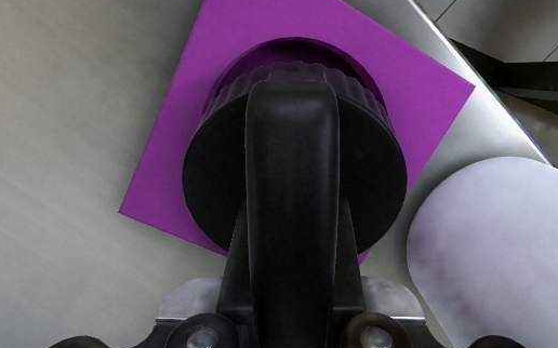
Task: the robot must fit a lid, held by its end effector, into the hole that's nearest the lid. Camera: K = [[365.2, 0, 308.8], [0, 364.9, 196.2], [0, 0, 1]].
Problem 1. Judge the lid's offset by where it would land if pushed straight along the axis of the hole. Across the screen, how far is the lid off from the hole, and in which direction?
0.6 mm to the left
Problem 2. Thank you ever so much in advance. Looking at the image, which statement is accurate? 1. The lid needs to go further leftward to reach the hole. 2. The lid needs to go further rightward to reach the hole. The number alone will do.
2
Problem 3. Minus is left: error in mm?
-0.6 mm
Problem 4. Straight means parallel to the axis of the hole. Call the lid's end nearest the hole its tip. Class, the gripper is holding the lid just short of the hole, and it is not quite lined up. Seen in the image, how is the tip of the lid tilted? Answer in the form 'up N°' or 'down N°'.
up 16°
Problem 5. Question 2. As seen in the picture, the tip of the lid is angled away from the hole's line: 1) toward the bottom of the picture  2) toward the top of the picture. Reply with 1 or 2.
2
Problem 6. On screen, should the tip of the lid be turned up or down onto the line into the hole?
down
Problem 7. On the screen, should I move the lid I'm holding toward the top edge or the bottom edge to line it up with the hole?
top
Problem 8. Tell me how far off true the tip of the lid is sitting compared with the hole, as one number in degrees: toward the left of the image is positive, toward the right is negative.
-4°
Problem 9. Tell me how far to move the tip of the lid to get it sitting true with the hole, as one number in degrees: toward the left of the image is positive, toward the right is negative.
4°
